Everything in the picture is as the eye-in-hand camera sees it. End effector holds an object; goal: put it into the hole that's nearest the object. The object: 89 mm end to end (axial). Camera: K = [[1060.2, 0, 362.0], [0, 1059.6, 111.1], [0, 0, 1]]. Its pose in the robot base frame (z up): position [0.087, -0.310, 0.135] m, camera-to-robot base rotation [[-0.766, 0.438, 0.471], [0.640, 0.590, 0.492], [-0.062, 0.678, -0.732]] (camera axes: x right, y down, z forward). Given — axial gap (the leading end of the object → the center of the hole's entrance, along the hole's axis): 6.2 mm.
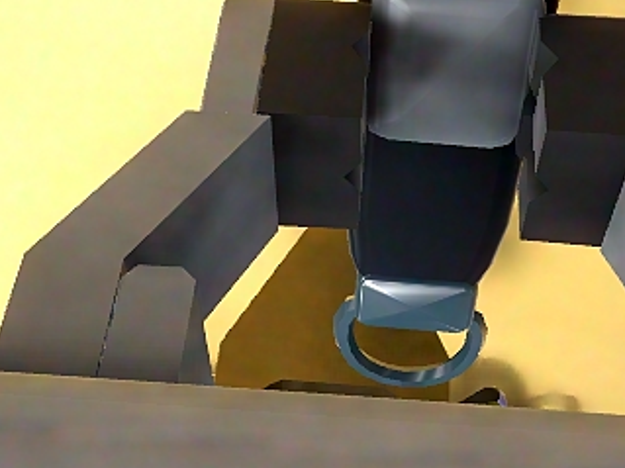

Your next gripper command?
Move the object 10.2 mm left and 1.3 mm toward the camera. Then push it straight in.
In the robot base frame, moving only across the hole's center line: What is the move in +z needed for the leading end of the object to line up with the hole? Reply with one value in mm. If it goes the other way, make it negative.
1.2
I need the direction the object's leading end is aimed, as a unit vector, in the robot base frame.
[0.68, 0.73, 0.01]
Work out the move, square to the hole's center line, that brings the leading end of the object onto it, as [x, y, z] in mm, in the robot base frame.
[7.5, -6.9, 1.2]
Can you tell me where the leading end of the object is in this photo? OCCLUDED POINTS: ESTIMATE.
[402, 382]
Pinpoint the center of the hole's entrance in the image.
[330, 407]
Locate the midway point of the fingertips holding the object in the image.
[448, 41]
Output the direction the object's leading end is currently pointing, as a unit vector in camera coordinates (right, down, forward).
[-0.05, 0.74, 0.67]
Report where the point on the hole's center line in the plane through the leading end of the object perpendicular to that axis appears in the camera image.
[331, 383]
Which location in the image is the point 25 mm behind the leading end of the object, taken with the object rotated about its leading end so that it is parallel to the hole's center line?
[416, 273]
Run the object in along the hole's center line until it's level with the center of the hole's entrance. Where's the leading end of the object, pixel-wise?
[399, 405]
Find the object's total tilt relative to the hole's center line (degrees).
1
